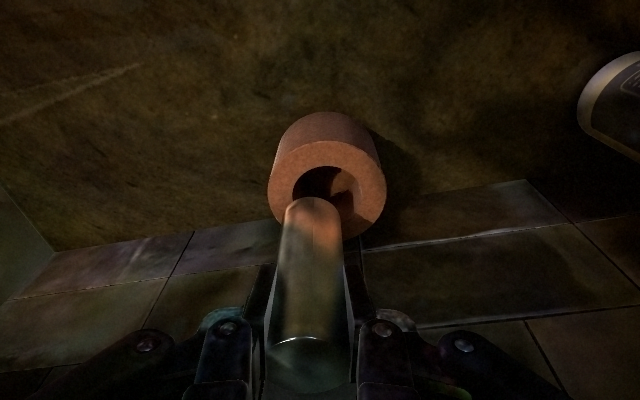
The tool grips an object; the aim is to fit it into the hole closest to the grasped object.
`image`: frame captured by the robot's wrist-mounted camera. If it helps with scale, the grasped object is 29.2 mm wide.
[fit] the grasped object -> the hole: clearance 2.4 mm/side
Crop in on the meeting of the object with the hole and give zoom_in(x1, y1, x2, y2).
zoom_in(110, 20, 490, 400)
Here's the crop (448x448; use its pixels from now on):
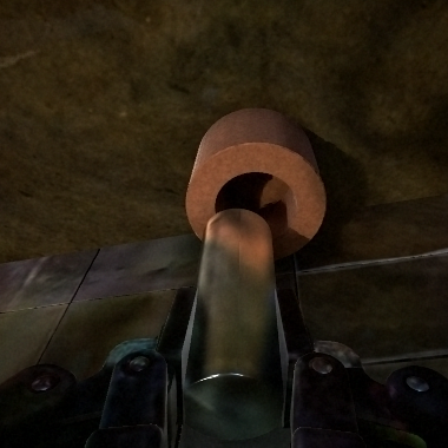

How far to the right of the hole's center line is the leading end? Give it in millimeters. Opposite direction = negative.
-7.6

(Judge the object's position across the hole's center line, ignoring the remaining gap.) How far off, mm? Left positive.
7.6 mm

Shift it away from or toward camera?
Toward

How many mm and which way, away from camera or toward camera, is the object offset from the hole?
12.7 mm away from the camera.

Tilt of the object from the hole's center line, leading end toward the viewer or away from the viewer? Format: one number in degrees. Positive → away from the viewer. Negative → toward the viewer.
0.5

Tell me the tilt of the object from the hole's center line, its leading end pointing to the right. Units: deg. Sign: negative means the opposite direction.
-0.4

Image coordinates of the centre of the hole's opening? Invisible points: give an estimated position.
[256, 208]

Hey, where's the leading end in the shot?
[237, 236]

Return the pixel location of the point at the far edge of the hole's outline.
[255, 242]

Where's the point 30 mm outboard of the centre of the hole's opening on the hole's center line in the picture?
[257, 254]

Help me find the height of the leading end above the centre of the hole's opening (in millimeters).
2.0 mm

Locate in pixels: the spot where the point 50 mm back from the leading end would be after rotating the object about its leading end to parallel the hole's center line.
[232, 328]

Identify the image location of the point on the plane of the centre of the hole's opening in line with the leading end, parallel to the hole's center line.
[237, 233]

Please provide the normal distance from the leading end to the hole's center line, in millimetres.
14.8 mm
